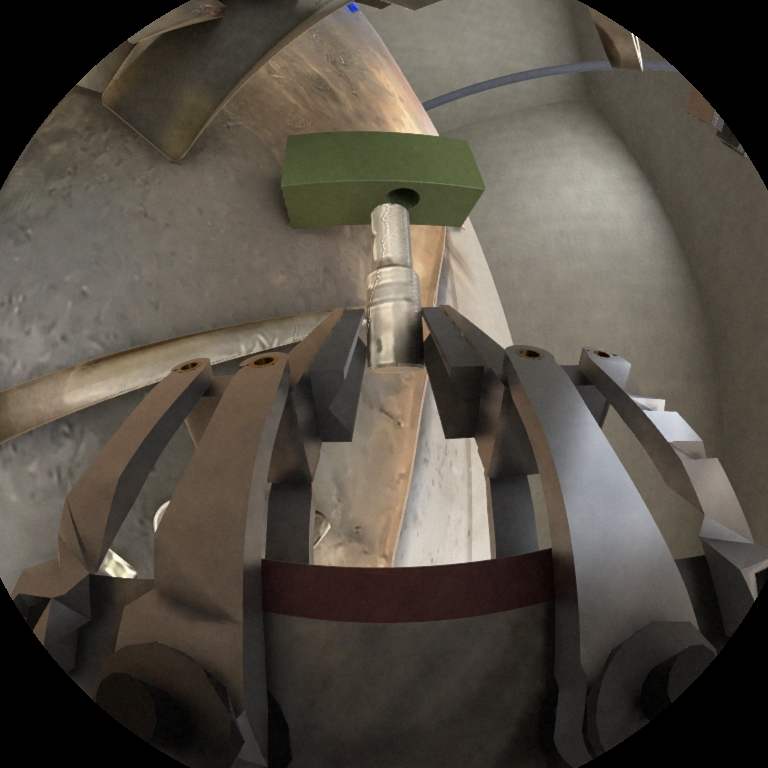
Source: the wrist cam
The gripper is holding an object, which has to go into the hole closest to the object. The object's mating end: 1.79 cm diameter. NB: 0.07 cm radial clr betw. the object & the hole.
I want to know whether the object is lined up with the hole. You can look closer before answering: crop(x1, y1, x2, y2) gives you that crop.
crop(240, 100, 480, 340)
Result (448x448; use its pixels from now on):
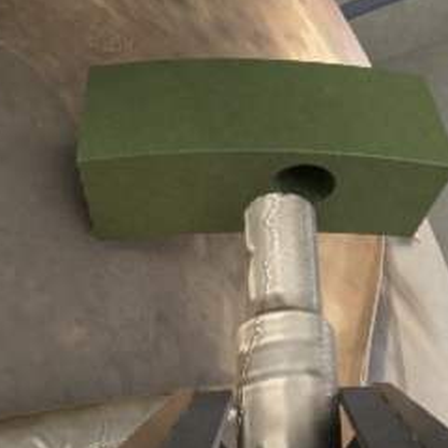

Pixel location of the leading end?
(279, 213)

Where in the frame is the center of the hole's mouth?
(302, 185)

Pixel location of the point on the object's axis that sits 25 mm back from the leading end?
(283, 295)

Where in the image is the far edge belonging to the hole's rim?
(304, 205)

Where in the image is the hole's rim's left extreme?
(268, 190)

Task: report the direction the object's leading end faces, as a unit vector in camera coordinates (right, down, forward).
[-0.03, -1.00, 0.09]

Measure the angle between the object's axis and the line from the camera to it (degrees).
52

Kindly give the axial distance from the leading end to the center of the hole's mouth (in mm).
17

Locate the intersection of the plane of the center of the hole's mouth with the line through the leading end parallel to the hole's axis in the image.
(272, 166)

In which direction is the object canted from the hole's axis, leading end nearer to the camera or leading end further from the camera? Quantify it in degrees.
1 deg further

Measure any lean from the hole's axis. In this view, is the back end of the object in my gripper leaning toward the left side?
Yes

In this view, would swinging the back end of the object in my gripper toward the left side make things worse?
Yes

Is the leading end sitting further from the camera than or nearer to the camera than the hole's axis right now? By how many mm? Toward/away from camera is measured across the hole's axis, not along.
11 mm nearer

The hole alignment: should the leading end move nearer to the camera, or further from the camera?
Further

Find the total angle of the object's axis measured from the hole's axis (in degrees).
4
